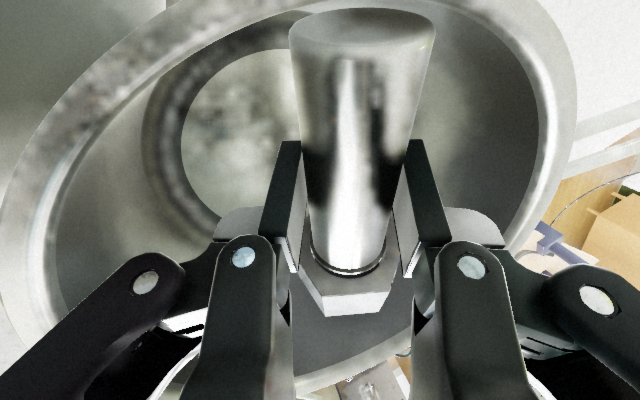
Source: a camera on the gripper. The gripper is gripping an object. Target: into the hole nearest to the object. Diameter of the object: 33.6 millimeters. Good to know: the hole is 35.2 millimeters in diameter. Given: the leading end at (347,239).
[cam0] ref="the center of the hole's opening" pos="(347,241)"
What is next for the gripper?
Tilt the object's back end 6 degrees closer to the camera, pivoting on its leading end. Move the object 1.5 mm farther from the camera. Then push it straight in.
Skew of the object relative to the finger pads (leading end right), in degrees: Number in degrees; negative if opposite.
-1
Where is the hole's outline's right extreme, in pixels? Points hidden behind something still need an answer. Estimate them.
(386,244)
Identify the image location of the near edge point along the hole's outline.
(345,278)
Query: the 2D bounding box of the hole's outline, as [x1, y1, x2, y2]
[310, 209, 386, 278]
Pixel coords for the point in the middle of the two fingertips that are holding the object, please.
(350,160)
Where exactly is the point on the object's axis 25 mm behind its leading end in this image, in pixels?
(349,202)
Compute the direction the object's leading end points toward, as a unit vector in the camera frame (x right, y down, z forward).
[0.05, 0.67, 0.74]
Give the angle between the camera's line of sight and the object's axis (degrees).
33
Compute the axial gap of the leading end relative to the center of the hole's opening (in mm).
4.2
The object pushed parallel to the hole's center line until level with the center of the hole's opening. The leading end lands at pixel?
(347,243)
